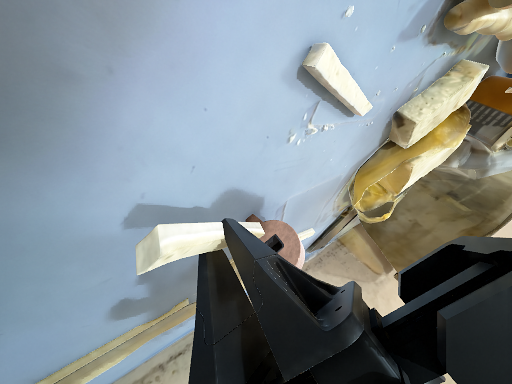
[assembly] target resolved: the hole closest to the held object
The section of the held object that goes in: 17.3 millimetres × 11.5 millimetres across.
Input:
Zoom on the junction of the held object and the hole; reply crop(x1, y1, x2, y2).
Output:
crop(200, 180, 300, 280)
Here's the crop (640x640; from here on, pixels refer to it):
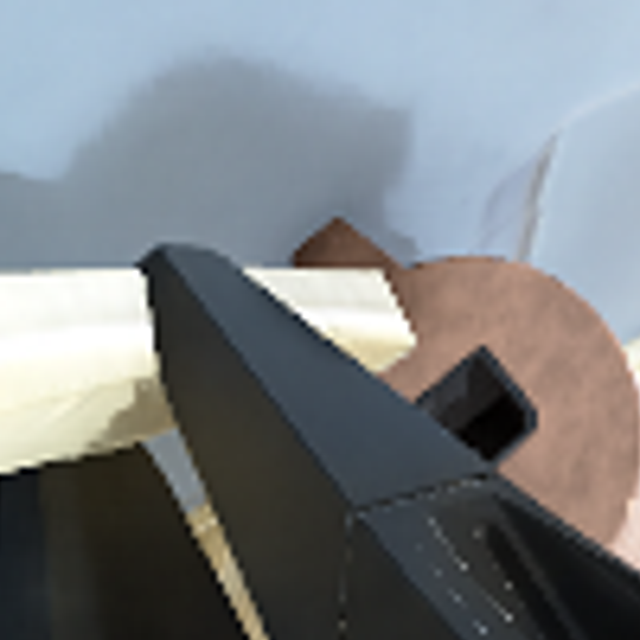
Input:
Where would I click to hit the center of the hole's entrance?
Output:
(458, 430)
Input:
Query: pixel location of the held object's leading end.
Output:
(357, 336)
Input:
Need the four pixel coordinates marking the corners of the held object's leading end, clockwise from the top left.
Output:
(292, 328), (382, 268), (424, 345), (331, 404)
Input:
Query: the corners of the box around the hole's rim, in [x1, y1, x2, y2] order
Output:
[388, 357, 525, 505]
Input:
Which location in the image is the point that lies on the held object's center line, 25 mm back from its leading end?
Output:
(264, 349)
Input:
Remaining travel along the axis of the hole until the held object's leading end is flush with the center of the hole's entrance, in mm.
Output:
Hard to tell at this size: probably 20 to 41 mm. A closer look would help.
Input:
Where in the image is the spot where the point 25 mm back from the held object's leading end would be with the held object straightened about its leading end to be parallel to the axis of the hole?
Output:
(289, 281)
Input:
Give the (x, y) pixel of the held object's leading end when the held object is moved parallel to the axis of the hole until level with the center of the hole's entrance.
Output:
(428, 394)
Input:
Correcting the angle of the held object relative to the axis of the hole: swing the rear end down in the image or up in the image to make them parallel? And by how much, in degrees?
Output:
17° up
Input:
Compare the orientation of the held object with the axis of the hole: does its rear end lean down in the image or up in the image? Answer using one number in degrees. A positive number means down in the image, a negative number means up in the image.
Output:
17
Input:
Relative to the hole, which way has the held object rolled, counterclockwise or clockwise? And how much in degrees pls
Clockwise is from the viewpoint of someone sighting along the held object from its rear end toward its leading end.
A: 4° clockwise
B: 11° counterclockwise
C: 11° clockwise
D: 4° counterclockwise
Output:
C
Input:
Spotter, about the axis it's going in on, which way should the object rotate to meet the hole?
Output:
Counterclockwise
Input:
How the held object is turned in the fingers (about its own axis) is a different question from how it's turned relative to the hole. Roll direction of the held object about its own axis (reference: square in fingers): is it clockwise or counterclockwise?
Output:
clockwise
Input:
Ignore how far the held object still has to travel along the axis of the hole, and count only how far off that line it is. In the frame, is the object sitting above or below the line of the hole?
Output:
Above
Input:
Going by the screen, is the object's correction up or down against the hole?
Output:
The correction is down on the screen.
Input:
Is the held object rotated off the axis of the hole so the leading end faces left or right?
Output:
right
